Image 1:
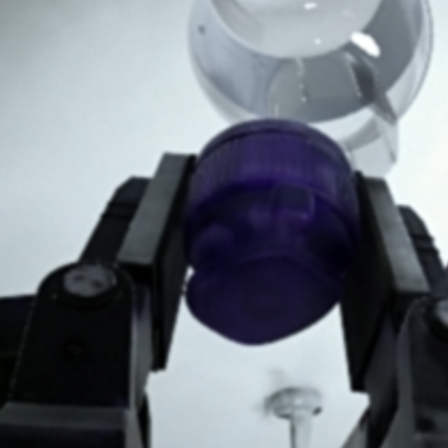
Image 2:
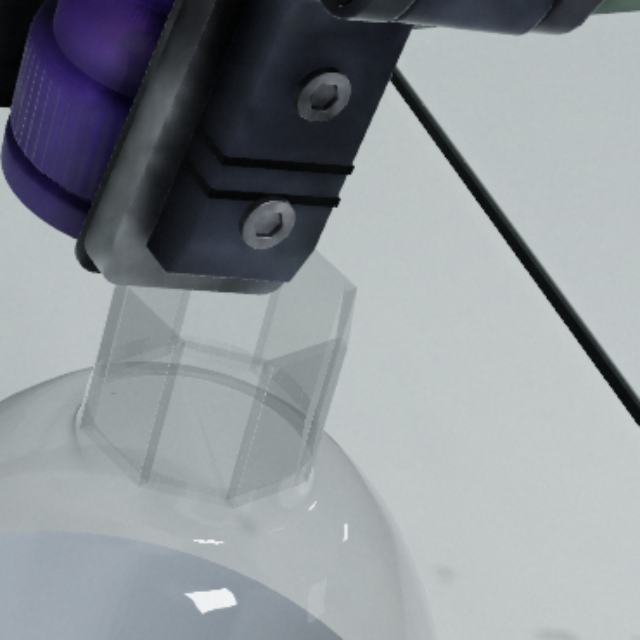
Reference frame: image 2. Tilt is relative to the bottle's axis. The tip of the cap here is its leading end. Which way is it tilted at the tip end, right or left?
right
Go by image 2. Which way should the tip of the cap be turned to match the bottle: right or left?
Left
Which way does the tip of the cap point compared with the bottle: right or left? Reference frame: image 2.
Right
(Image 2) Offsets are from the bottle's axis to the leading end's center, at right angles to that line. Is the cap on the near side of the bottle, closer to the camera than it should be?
No
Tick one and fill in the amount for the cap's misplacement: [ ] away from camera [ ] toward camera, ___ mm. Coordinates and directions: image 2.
Away from camera, 7 mm
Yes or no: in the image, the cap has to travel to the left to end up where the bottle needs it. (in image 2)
No
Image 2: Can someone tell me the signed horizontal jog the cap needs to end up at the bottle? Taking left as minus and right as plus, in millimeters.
+12 mm
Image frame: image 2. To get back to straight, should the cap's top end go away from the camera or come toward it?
Toward
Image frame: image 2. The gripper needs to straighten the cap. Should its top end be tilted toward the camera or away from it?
toward
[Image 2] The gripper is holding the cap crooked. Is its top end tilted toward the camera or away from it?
away
